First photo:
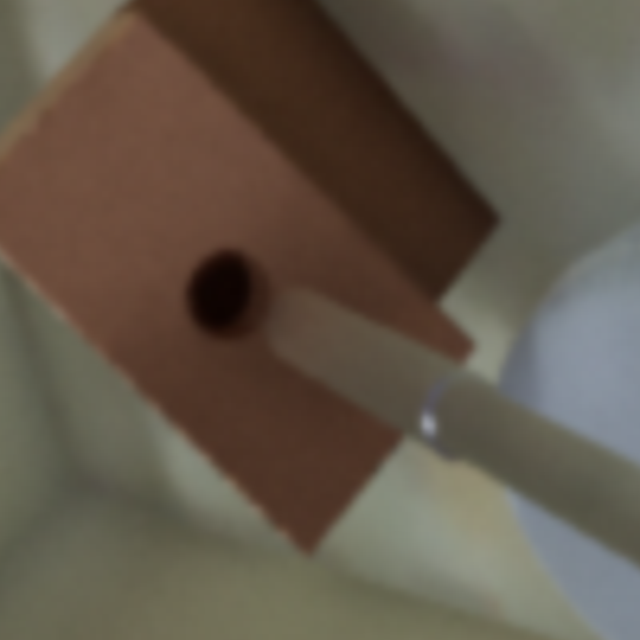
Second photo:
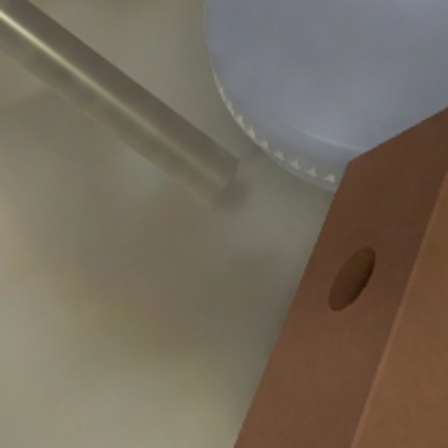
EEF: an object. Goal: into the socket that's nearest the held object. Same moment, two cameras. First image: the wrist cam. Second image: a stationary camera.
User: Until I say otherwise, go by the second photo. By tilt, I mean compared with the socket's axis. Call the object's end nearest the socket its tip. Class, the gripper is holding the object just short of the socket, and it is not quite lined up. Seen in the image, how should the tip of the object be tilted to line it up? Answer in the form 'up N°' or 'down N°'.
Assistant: up 5°
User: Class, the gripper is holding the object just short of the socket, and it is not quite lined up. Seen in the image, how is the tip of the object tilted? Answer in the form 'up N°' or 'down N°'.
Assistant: down 5°
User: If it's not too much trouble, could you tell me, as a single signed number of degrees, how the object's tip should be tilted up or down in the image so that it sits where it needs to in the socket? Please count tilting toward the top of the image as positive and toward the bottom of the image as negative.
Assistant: +5°
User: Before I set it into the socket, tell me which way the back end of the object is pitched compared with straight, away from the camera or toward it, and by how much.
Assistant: Away from the camera by 3°
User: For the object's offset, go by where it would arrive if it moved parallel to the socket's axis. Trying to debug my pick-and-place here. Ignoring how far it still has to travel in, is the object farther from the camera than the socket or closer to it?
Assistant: Farther
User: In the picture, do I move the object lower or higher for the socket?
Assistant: Move it lower in the picture.
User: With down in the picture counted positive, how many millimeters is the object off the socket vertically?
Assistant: -2.3 mm
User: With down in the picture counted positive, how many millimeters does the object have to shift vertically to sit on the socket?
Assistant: 2.3 mm
